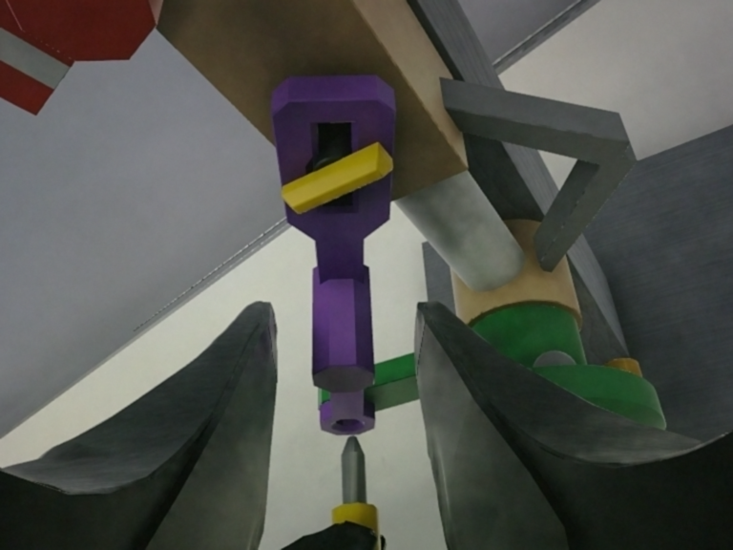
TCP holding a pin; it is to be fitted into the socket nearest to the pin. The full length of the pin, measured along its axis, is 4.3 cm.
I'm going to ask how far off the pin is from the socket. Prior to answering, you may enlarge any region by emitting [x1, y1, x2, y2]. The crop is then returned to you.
[280, 350, 450, 520]
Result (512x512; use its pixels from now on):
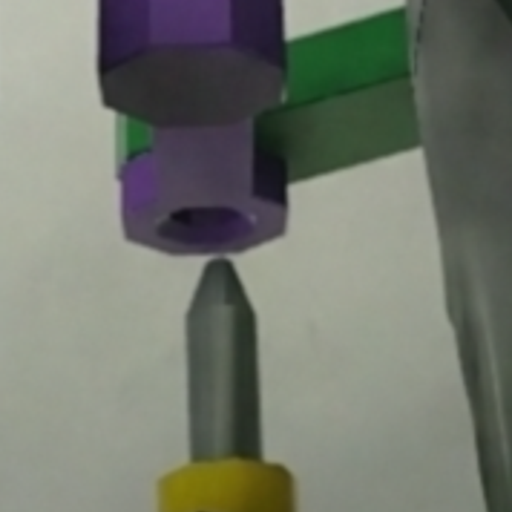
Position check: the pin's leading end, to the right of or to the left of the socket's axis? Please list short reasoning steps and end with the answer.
Leading end at [219, 260], socket at [205, 225]
Gap along the axis ≈ 5.4 mm
Pushed straight in, it lands at [217, 211]
Its miss has a component of 12.4 px to the right
Scale that way ≈ 9.36 px/mm
Offset = 12.4 / 9.36 = 1.3 mm
Answer: right
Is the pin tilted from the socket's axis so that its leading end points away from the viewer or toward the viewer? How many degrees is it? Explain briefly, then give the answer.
Leading end at [219, 260]
20 mm back along its center line: [226, 455]
If it were straight, that would be at [226, 454]
The difference has a component of 1.1 px away from the viewer
At about 2.89 px/mm, that's 1.1 / 2.89 = 0.4 mm
Its back end leans asin(0.4 / 20) = 1° that way, so its leading end points toward the viewer
Answer: toward, 1°
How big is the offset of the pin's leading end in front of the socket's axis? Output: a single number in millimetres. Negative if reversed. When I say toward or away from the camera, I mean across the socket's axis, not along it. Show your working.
Leading end at [219, 260], socket at [205, 225]
Gap along the axis ≈ 5.4 mm
Pushed straight in, it lands at [217, 211]
Its miss has a component of 13.2 px toward the viewer
Scale that way ≈ 3.6 px/mm
Offset = 13.2 / 3.6 = 3.7 mm
Answer: +3.7
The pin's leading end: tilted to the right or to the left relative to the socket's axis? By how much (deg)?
0°
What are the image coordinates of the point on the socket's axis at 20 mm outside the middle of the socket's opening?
[211, 411]
